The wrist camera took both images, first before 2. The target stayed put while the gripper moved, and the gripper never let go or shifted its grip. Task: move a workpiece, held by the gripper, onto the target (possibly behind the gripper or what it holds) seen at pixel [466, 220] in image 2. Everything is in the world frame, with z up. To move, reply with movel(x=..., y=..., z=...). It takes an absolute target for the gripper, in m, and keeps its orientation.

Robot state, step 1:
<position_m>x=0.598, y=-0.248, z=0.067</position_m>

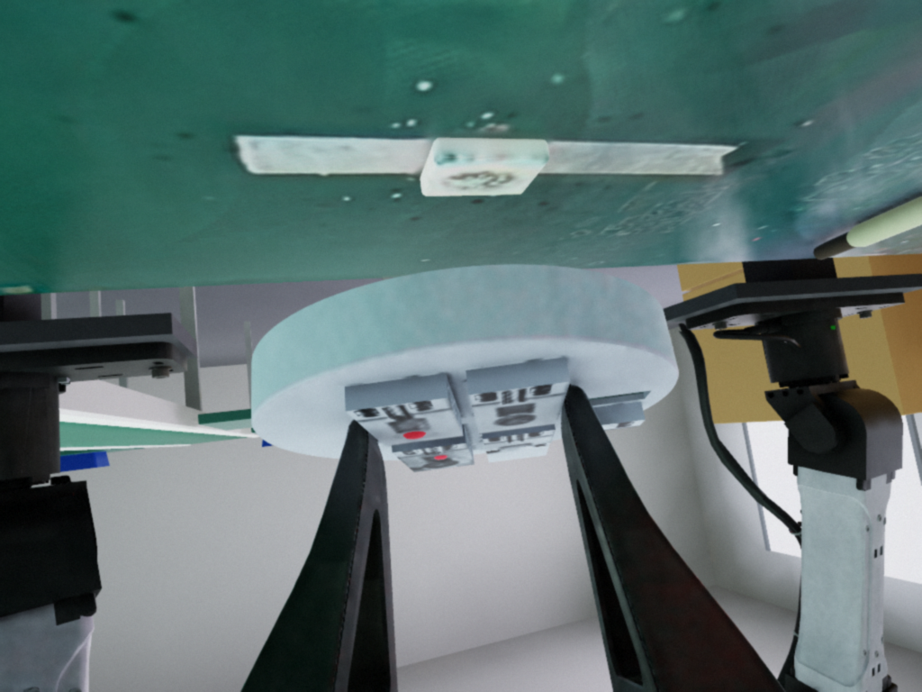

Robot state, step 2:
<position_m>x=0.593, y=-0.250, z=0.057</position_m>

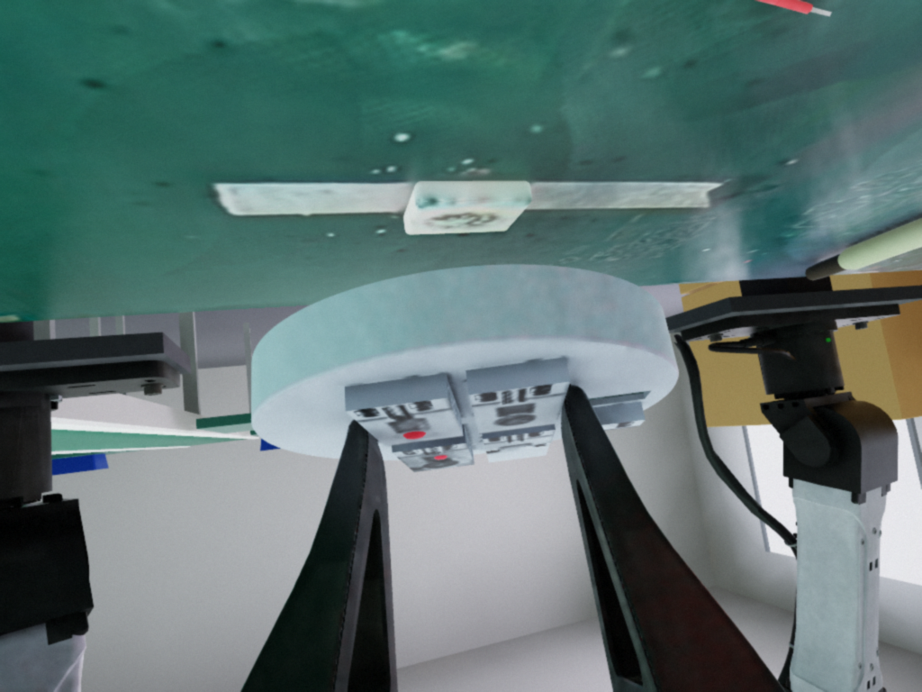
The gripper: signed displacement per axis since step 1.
x=-0.005, y=-0.002, z=-0.010
